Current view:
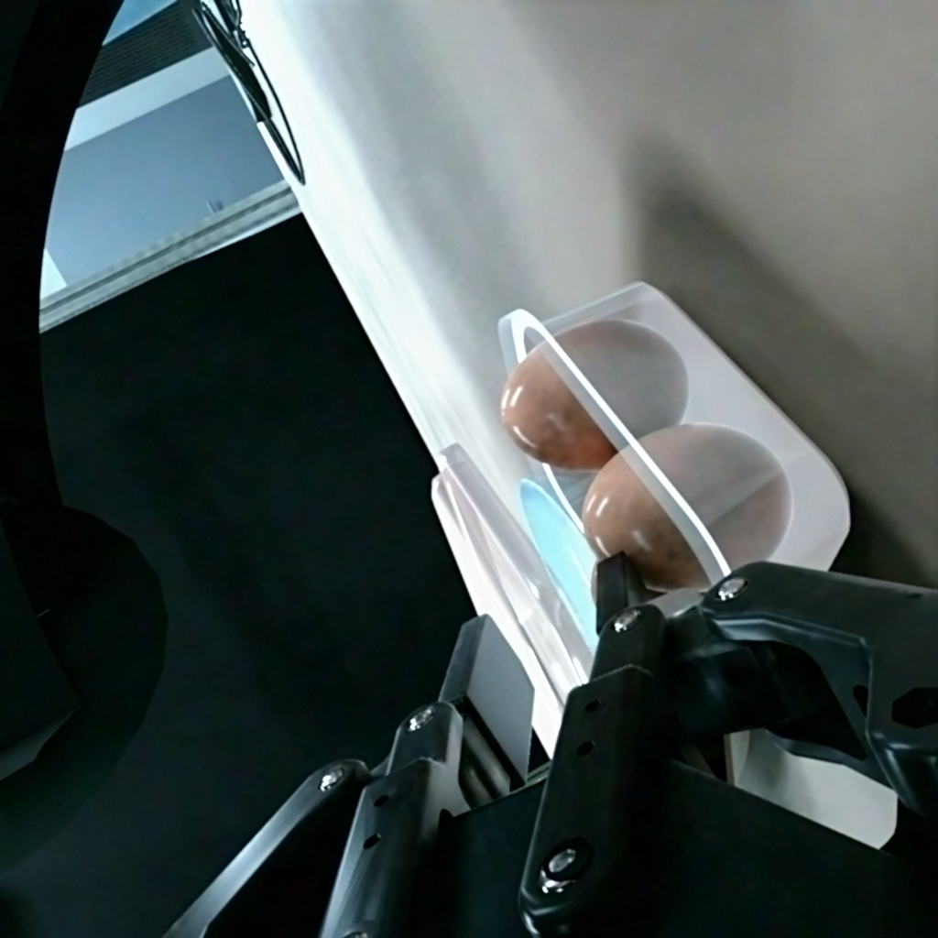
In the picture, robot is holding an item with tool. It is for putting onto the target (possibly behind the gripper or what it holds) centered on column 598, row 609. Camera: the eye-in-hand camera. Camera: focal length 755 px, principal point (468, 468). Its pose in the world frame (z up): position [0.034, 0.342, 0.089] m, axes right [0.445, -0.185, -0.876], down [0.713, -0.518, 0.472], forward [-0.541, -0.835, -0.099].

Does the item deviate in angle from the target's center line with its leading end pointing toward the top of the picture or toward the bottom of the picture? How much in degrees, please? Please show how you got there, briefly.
Leading end at (549, 639)
10 mm back along its center line: (517, 655)
If it were straight, that would be at (518, 657)
The difference has a component of 2.0 px toward the top of the picture
At about 3.67 px/mm, that's 2.0 / 3.67 = 0.5 mm
Its rear end leans asin(0.5 / 10) = 3° that way, so its leading end points toward the bottom of the picture
So: Down, 3°
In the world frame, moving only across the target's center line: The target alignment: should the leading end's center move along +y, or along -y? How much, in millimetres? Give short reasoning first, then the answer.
Move toward the bottom of the picture ≈ -0.3 mm, along [0.95, -0.32, 0.00]
Move to the far side ≈ 0.1 mm, along [-0.32, -0.95, 0.00]
y: -0.3 × -0.32 + 0.1 × -0.95 = 0.0 mm
So: 0.0 mm
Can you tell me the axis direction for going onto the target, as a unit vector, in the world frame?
[0.00, 0.00, -1.00]
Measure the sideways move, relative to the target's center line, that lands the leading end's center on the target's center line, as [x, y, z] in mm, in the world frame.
[-0.3, 0.0, 0.0]
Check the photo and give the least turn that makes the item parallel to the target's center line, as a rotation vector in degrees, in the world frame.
[4, 2, 0]
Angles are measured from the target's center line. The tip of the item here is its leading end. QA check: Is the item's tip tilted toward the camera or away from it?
The tip is tilted 3° away from the camera.
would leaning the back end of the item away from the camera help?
yes
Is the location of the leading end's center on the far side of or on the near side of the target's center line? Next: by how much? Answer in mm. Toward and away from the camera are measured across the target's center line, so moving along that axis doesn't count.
Near side, 0.1 mm
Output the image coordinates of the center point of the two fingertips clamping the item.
(565, 626)
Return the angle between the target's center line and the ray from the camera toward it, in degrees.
81°
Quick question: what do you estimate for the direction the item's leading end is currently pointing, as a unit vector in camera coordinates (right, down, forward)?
[0.90, -0.41, 0.13]
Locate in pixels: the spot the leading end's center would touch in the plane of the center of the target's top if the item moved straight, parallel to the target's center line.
(599, 610)
